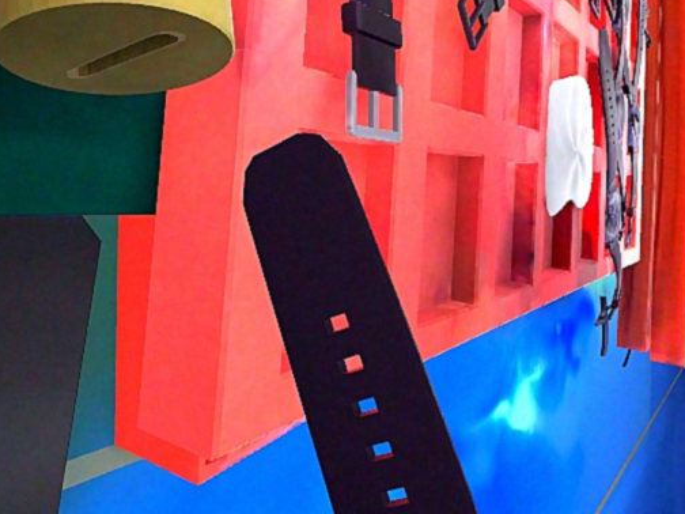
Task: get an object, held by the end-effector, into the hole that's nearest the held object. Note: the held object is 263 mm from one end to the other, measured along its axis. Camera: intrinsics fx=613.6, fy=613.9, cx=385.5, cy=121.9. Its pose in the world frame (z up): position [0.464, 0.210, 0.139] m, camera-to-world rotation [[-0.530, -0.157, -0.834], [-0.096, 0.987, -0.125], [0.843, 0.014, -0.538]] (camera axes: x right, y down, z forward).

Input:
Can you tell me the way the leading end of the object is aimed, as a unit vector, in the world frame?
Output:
[0.12, -0.89, -0.44]
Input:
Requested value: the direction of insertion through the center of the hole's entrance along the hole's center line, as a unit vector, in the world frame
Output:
[0.00, -0.96, -0.29]
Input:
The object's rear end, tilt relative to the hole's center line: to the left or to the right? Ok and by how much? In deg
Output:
Right, 11 degrees
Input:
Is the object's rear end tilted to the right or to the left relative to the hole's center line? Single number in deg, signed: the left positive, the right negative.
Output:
-11
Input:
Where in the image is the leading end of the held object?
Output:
(278, 144)
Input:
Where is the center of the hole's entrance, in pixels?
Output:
(121, 55)
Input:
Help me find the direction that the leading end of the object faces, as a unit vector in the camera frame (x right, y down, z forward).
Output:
[-0.35, -0.91, 0.25]
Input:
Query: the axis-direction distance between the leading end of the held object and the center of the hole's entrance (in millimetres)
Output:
17.5 mm
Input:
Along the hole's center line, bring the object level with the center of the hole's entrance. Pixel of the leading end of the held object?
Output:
(268, 48)
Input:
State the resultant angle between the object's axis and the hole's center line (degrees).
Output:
11 degrees
